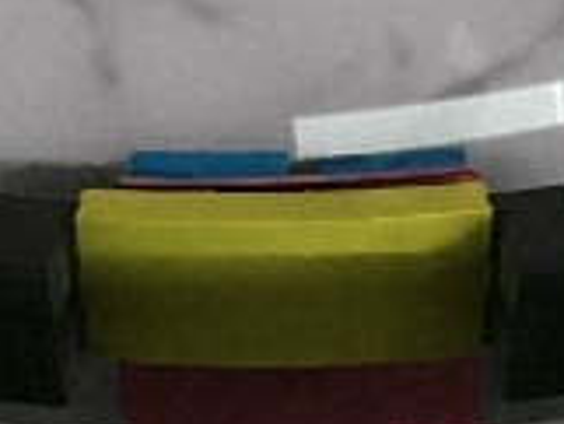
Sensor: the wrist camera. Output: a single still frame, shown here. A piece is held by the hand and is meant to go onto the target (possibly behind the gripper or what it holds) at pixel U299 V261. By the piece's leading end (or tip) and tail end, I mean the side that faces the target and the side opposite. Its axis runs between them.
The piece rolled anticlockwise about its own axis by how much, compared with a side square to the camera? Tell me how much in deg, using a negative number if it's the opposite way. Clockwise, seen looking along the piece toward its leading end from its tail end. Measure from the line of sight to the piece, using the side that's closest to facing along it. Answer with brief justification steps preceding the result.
Across its leading end, its midline runs from (90, 260) to (479, 254)
Square to the camera, that would run from (90, 257) to (479, 257)
So it's rolled about 1° anticlockwise
So: 1
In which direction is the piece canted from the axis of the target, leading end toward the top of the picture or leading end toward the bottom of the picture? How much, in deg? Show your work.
Leading end at (284, 265)
10 mm back along its center line: (284, 315)
If it were straight, that would be at (284, 286)
The difference has a component of 30.9 px toward the bottom of the picture
At about 9.22 px/mm, that's 30.9 / 9.22 = 3.4 mm
Its tail end leans asin(3.4 / 10) = 20° that way, so its leading end points toward the top of the picture
So: 20° up
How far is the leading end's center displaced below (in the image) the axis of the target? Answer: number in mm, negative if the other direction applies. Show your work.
Leading end at (284, 265), target at (299, 261)
Gap along the axis ≈ 5.0 mm
Pushed straight on, it lands at (284, 256)
Its miss has a component of 4.5 px toward the top of the picture
Scale that way ≈ 8.05 px/mm
Offset = 4.5 / 8.05 = 0.6 mm
So: -0.6
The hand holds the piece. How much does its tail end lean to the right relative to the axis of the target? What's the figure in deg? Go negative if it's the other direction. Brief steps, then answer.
Leading end at (284, 265)
10 mm back along its center line: (284, 315)
If it were straight, that would be at (284, 286)
The difference has a component of 0.2 px to the left
At about 10.19 px/mm, that's 0.2 / 10.19 = 0.0 mm
Its tail end leans asin(0.0 / 10) = 0° that way
So: 0
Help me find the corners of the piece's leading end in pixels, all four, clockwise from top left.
(82, 187), (484, 180), (474, 321), (99, 327)
